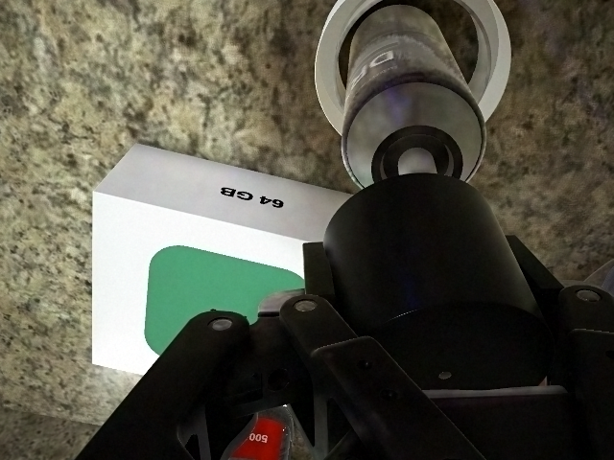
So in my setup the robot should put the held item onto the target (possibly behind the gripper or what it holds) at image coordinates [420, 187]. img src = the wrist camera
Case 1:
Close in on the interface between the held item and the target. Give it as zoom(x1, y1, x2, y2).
zoom(290, 70, 560, 340)
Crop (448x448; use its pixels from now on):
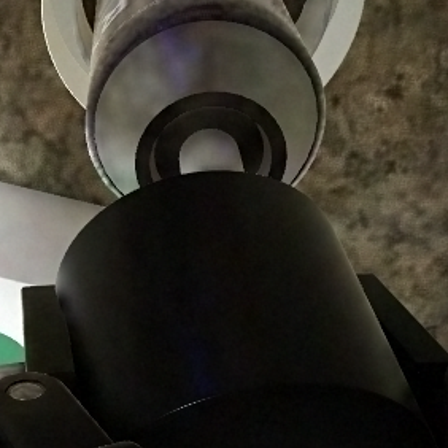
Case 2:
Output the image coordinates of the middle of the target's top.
[215, 194]
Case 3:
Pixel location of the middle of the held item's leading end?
[196, 286]
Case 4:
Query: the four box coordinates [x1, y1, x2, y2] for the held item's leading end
[55, 170, 339, 381]
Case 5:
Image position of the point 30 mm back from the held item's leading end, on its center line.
[232, 416]
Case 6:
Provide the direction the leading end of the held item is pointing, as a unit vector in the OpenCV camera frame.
[-0.05, -0.66, 0.75]
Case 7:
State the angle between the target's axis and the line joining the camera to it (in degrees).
28 deg
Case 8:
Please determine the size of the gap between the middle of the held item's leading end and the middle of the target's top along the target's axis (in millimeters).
14 mm
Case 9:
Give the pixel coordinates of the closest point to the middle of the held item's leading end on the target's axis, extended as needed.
[222, 233]
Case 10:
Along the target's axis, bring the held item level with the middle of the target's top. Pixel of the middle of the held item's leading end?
[191, 245]
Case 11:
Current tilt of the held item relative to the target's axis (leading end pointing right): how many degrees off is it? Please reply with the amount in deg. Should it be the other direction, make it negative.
-6
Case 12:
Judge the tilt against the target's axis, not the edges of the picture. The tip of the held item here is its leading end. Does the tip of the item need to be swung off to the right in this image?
Yes.
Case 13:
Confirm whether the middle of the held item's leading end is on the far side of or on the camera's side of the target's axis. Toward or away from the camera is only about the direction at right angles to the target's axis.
Far side
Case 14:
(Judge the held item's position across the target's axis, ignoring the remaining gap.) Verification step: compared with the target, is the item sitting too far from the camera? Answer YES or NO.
YES
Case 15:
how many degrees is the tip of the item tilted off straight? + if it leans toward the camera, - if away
+10°
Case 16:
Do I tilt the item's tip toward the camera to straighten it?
No.
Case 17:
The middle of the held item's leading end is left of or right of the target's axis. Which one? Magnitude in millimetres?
Left, 6 mm
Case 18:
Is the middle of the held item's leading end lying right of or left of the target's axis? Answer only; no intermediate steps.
Left
